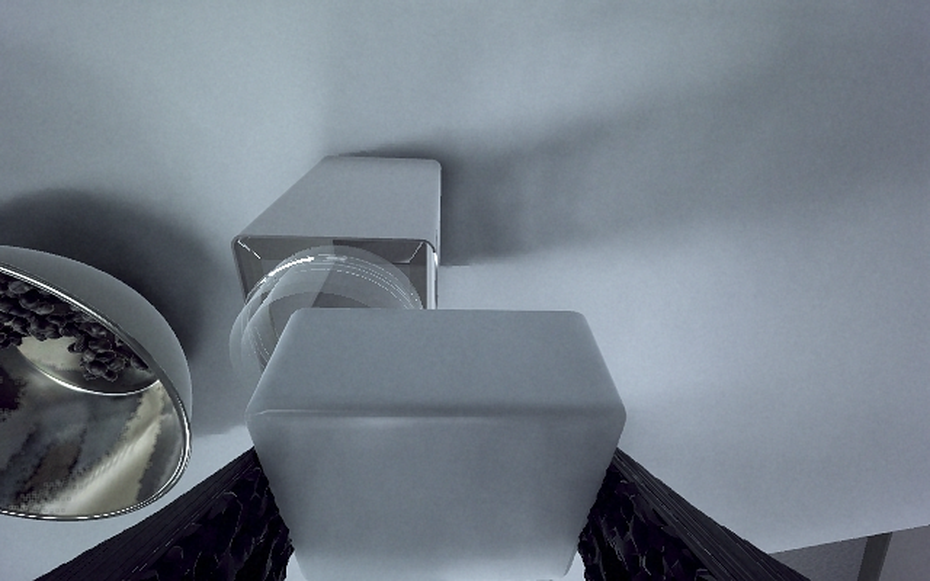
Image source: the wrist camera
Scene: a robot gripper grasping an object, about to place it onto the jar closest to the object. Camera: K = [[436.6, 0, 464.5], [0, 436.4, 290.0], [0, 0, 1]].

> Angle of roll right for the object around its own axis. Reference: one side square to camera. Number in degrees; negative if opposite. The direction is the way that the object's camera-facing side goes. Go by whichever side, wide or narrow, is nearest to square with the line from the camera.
-0.1

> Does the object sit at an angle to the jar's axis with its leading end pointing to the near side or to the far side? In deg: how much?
near side, 4.9°

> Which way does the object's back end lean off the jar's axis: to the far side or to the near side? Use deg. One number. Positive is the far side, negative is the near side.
4.9

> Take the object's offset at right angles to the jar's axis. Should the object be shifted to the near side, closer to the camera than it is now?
No

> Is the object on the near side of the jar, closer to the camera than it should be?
Yes

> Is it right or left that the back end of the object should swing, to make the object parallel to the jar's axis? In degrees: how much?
left, 1.3°

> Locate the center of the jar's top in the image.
[326, 363]

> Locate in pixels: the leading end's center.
[440, 410]

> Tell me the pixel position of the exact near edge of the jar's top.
[337, 283]

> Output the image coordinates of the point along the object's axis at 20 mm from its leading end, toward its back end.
[439, 492]

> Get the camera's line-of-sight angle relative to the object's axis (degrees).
49.9°

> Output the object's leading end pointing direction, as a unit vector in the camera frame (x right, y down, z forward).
[-0.03, -0.57, 0.82]

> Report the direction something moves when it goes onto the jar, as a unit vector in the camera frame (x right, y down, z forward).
[-0.03, -0.49, 0.87]

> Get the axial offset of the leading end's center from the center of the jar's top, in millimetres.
22.3 mm

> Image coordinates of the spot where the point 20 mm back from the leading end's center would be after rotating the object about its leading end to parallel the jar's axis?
[438, 487]

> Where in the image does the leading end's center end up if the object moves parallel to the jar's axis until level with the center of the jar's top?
[441, 351]

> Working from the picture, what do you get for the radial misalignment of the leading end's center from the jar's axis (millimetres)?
32.2 mm
